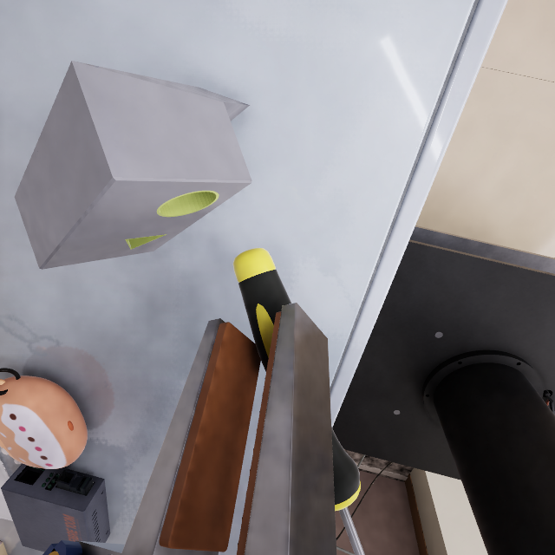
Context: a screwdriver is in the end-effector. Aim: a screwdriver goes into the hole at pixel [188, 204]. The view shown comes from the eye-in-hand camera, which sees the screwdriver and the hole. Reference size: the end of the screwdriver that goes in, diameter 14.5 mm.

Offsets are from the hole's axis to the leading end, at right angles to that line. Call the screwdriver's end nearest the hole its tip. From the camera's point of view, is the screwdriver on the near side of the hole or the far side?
The far side.

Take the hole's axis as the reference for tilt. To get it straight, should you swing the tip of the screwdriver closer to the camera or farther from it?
closer

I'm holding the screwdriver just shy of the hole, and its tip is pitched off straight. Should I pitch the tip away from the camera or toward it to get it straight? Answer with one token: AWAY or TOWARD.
TOWARD
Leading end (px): [247, 251]
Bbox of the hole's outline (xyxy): [159, 191, 216, 215]
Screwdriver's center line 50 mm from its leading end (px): [300, 392]
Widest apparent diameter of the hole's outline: 59 px
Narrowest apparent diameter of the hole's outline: 18 px
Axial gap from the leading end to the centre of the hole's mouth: 18.1 mm
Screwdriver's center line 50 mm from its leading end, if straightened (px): [298, 391]
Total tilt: 3°
